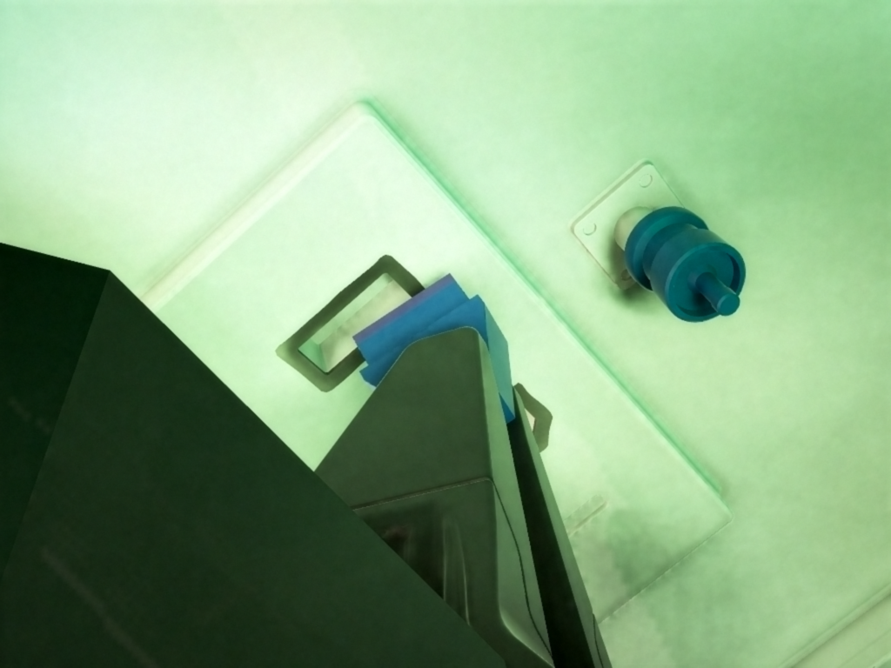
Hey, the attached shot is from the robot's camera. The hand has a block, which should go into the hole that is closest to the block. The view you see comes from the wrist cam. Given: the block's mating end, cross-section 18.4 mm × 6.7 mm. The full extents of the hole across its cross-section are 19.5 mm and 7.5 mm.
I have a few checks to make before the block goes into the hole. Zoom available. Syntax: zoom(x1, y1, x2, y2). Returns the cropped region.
zoom(190, 120, 550, 480)
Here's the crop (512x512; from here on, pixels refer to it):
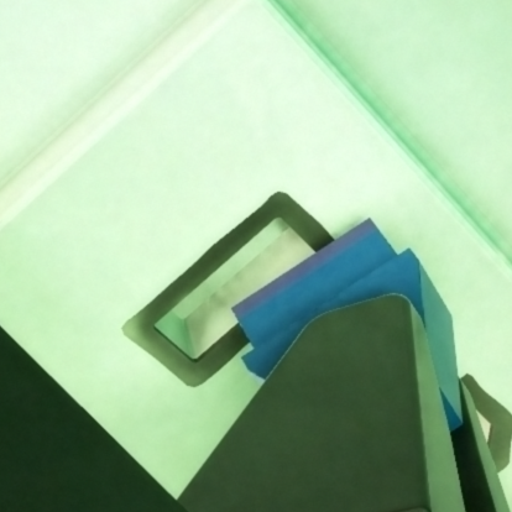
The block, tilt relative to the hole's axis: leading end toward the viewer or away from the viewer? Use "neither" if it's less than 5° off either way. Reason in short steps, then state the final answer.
If it were straight, the block would be seen about 30° from end-on
It's seen about 40° from end-on
Its tail end leans 40 - 30 = 10° away from the viewer, so its leading end points toward the viewer
Answer: toward
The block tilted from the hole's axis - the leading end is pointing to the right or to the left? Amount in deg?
left, 5°
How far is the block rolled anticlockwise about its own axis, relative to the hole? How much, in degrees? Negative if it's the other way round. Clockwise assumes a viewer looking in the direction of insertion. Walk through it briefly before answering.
Across its leading end, its midline runs from (244, 326) to (381, 235)
Matched to the hole, that would run from (252, 334) to (374, 227)
So it's rolled about 10° clockwise
Answer: -10
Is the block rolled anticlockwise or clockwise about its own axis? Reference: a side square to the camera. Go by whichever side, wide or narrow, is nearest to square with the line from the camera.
anticlockwise
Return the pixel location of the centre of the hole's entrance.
(236, 291)
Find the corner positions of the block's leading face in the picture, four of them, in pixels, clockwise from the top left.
(230, 308), (369, 216), (393, 254), (258, 343)
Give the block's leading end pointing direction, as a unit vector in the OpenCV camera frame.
[-0.36, -0.56, 0.74]
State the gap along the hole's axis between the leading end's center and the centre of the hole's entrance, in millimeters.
3.6 mm
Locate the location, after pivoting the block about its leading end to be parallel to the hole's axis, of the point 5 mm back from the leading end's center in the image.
(322, 301)
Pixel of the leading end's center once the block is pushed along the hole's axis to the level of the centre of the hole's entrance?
(306, 266)
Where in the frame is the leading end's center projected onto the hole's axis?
(241, 306)
